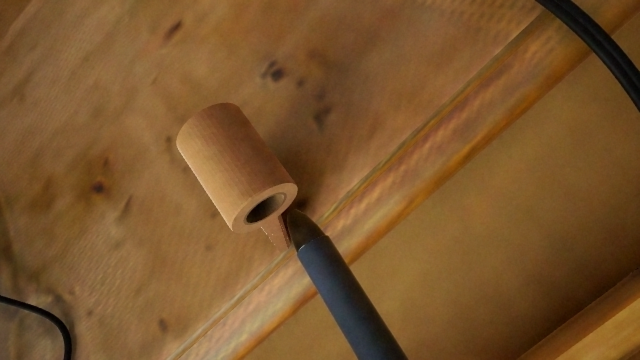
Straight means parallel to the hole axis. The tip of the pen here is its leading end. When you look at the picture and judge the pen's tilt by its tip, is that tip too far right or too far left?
The tip is too far right.
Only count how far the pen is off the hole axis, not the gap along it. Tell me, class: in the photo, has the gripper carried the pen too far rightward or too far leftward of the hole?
It has carried it too far rightward.
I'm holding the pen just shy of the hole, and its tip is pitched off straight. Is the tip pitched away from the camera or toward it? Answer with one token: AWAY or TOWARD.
AWAY
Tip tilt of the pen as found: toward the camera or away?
As found, the tip is tilted 9° away from the camera.
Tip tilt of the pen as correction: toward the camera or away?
As correction, the tip should be tilted 9° toward the camera.
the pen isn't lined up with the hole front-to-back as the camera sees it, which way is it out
back, away from the camera
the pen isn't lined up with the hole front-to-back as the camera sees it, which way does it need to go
forward, toward the camera
